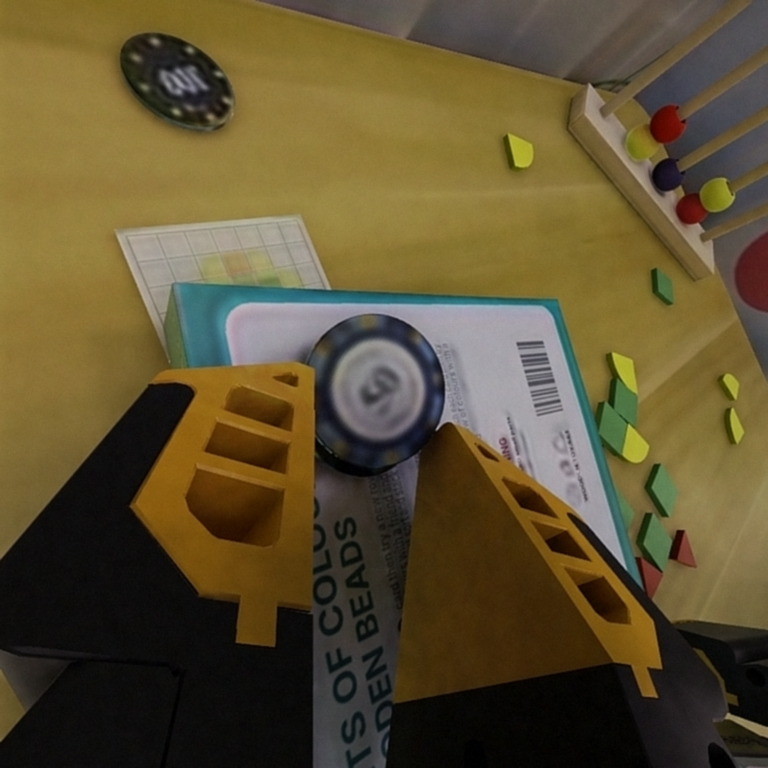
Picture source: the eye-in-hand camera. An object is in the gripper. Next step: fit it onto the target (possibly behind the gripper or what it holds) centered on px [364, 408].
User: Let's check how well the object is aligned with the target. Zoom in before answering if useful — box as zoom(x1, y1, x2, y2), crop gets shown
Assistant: zoom(230, 260, 490, 520)
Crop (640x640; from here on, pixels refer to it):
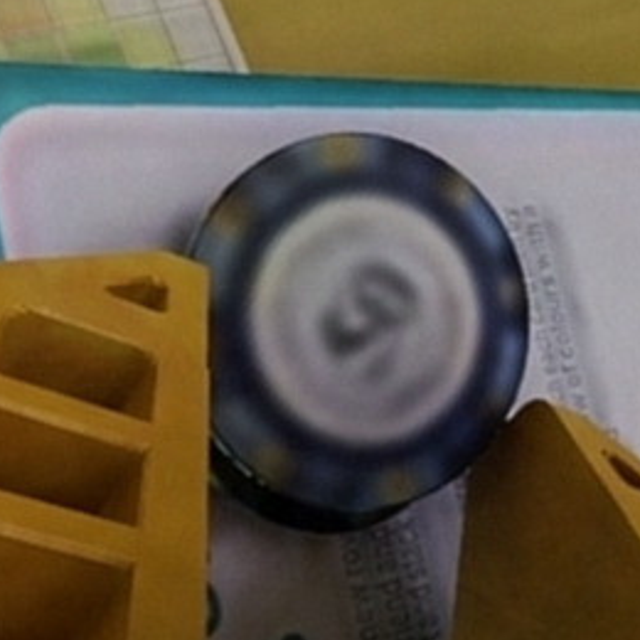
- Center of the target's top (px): [330, 366]
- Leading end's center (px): [357, 321]
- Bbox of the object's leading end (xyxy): [172, 137, 517, 506]
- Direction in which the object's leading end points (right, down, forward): [-0.39, 0.05, 0.92]
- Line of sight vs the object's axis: 22°
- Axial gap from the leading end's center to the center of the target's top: 14.6 mm
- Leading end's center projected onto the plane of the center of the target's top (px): [296, 347]
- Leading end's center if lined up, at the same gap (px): [394, 341]
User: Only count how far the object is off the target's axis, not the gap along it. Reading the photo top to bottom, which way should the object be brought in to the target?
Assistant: Toward the bottom
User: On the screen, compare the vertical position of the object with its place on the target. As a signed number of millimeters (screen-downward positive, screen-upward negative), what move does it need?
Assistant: +3.6 mm
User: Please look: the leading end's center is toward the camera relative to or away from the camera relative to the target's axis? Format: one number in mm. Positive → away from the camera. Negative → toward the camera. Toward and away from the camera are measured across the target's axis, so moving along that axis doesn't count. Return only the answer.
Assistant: -3.5
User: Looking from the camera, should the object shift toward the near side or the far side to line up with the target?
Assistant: Far side
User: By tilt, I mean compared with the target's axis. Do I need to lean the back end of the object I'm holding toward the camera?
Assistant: No.
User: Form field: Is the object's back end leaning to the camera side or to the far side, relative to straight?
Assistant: The back end leans 12° to the camera side.
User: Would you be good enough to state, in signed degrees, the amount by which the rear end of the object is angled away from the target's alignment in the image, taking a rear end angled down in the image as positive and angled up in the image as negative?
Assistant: +7°
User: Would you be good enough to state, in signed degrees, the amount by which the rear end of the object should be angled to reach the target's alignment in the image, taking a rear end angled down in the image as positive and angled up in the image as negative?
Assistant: -7°
